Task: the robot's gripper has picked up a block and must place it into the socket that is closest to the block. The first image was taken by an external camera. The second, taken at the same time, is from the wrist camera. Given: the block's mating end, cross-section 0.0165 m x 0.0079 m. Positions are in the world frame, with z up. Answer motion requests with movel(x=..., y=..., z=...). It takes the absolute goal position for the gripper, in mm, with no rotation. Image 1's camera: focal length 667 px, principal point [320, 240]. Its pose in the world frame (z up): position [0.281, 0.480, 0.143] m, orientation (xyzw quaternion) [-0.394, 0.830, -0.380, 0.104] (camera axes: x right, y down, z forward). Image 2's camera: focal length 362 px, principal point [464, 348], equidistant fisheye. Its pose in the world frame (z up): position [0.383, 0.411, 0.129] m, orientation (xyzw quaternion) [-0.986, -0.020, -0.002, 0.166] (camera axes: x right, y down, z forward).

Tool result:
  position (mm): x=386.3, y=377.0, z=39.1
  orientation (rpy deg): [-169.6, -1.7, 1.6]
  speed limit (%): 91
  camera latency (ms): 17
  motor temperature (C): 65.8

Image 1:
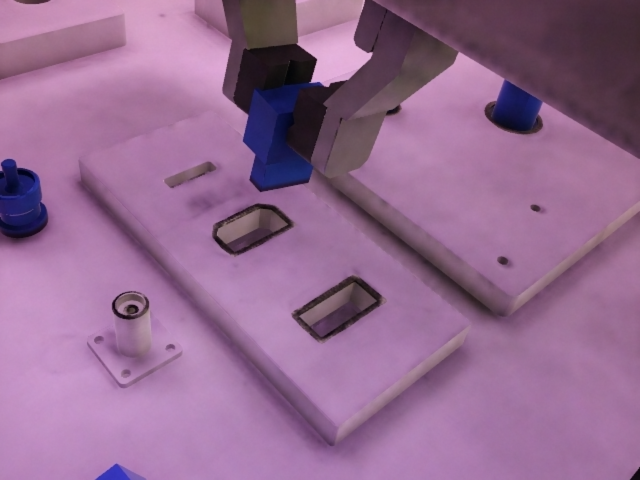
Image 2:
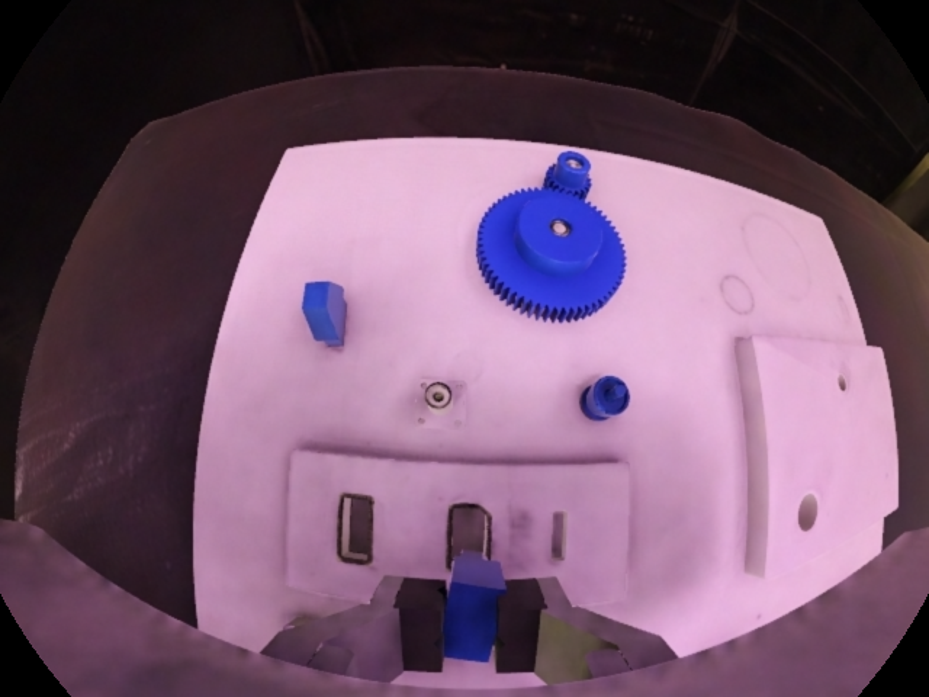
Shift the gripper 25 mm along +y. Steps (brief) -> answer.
Now at x=386.3, y=377.0, z=39.1
Move by x=0.0, y=25.0, z=0.0
x: 386.3 + 0.0 = 386.3
y: 377.0 + 25.0 = 402.0
z: 39.1 + 0.0 = 39.1
=> movel(x=386.3, y=402.0, z=39.1)
